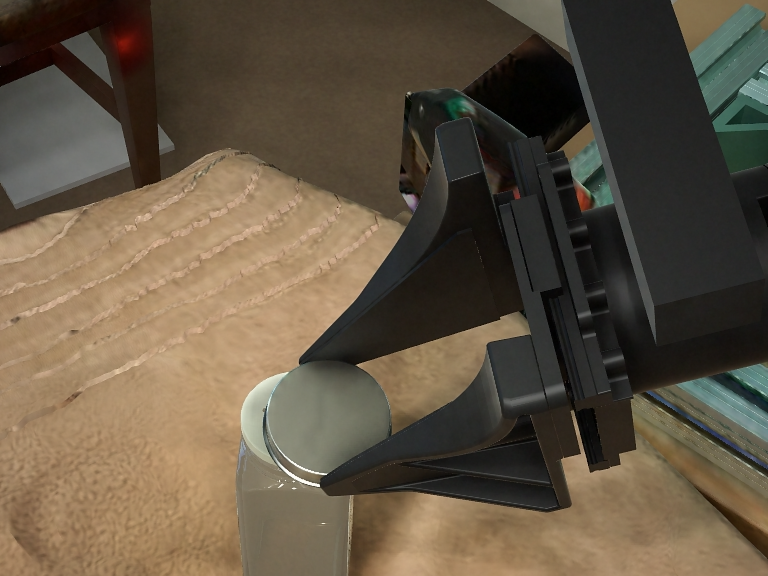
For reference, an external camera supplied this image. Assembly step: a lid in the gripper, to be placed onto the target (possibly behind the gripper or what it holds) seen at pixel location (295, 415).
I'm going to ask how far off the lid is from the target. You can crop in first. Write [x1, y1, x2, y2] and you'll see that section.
[110, 236, 450, 576]
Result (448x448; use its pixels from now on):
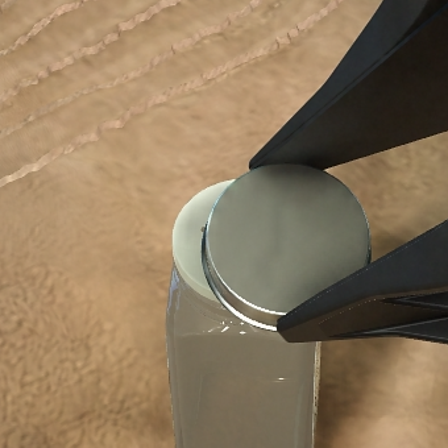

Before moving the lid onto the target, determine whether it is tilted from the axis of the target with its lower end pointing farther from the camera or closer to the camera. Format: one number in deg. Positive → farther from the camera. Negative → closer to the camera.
13.2

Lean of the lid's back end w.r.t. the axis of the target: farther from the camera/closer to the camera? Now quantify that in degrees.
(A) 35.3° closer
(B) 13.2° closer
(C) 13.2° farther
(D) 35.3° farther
B

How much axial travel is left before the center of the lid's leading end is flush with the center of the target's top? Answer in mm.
8.9 mm

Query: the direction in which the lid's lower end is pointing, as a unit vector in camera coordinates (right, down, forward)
[-0.09, 0.45, 0.89]

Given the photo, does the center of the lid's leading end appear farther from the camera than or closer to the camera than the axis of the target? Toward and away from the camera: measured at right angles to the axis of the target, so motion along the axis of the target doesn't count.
Closer

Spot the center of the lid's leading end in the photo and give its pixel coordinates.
[286, 252]

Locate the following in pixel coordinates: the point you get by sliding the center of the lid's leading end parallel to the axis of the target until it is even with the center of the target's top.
[286, 271]

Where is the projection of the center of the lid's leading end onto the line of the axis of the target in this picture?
[244, 216]

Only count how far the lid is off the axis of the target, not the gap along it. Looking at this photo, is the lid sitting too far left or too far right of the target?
It's sitting too far right.

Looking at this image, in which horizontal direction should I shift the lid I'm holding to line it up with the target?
To the left.

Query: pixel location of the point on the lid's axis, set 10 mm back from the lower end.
[288, 237]
